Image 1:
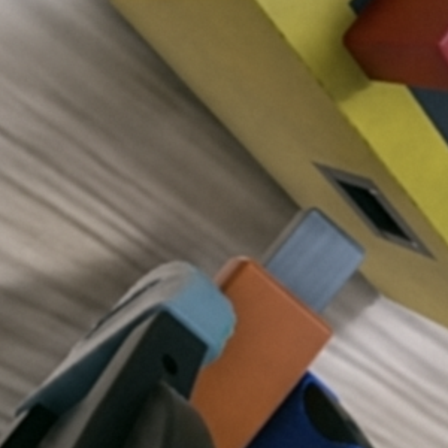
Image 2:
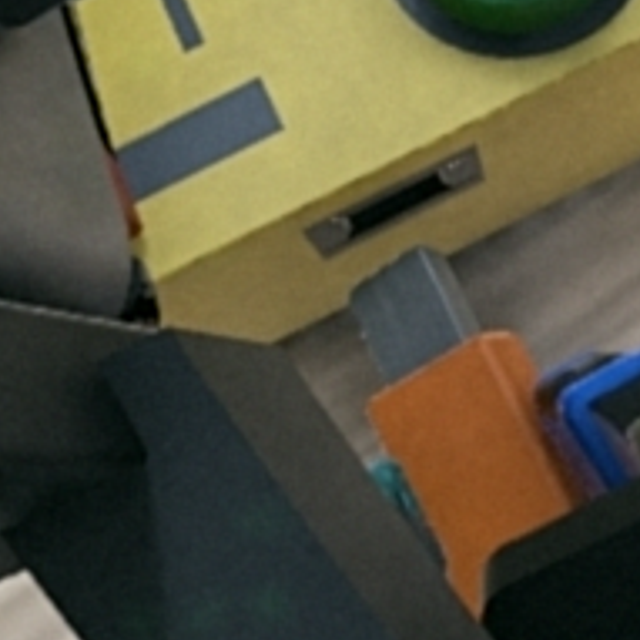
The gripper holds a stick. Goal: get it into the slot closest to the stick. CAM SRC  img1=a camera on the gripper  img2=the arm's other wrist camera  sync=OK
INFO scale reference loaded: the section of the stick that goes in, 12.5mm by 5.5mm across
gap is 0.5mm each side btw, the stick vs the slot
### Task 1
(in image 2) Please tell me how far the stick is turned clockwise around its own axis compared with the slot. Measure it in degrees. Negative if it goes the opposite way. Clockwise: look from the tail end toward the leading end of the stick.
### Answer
-27
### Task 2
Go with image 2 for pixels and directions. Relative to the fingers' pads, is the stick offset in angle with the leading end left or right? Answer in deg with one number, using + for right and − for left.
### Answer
0
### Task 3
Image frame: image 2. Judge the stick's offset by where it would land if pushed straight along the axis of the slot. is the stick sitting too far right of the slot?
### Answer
no
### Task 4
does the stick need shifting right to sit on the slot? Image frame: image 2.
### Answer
yes
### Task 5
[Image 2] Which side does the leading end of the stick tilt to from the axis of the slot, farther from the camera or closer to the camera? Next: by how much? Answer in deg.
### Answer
closer, 2°
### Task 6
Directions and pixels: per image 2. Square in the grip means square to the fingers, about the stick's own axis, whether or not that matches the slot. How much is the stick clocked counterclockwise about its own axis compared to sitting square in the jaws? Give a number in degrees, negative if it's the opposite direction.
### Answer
14
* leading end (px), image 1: [337, 227]
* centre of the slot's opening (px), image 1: [373, 210]
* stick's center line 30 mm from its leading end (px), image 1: [225, 363]
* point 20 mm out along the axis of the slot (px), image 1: [305, 300]
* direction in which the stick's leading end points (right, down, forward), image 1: [0.65, -0.76, 0.09]
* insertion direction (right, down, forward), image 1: [0.63, -0.77, 0.10]
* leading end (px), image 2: [390, 266]
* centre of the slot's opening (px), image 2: [396, 204]
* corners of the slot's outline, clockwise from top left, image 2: [339, 221], [444, 168], [451, 188], [350, 238]
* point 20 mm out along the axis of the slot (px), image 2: [466, 341]
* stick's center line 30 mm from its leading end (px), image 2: [494, 482]
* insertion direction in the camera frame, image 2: [-0.43, -0.83, 0.36]
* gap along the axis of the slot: 7.0 mm
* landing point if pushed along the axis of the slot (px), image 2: [367, 219]
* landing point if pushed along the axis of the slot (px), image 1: [361, 196]
